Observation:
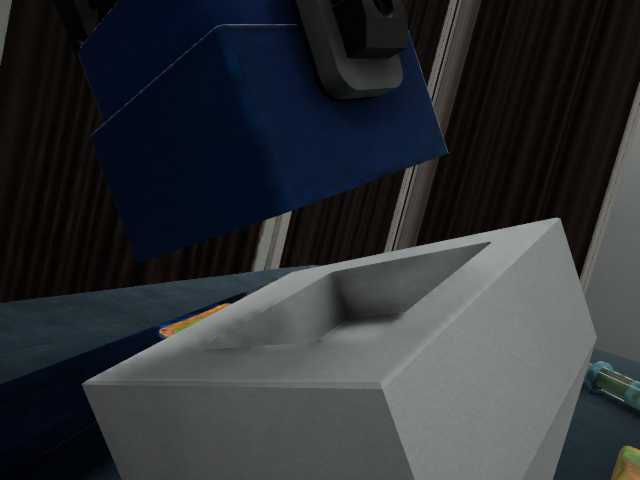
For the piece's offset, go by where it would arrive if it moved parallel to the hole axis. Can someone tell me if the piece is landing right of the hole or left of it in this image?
It's landing left of it.

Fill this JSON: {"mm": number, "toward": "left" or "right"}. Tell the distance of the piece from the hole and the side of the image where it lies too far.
{"mm": 6, "toward": "left"}

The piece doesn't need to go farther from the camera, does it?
Yes, it does.

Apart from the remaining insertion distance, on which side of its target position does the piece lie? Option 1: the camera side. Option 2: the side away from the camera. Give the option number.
1
